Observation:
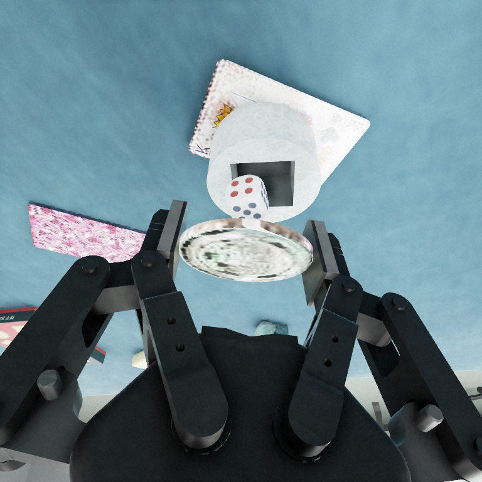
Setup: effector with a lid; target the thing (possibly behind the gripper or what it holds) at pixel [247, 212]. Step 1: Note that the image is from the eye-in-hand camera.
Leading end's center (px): (245, 251)
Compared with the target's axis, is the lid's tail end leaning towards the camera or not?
No
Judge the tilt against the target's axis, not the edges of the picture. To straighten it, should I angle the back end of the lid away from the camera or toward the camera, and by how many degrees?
Toward the camera, 11 degrees
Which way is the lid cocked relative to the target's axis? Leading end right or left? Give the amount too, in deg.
Right, 2°
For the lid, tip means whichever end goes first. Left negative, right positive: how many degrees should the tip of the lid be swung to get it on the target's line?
-2°
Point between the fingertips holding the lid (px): (245, 228)
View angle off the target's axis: 47°
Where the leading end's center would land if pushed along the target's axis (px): (246, 219)
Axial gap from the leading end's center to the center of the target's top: 19.7 mm
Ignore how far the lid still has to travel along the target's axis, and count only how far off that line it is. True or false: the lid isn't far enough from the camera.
False
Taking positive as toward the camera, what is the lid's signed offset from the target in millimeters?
-4.8 mm
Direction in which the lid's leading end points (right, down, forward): [0.08, -0.89, 0.44]
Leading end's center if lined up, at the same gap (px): (245, 245)
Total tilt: 12°
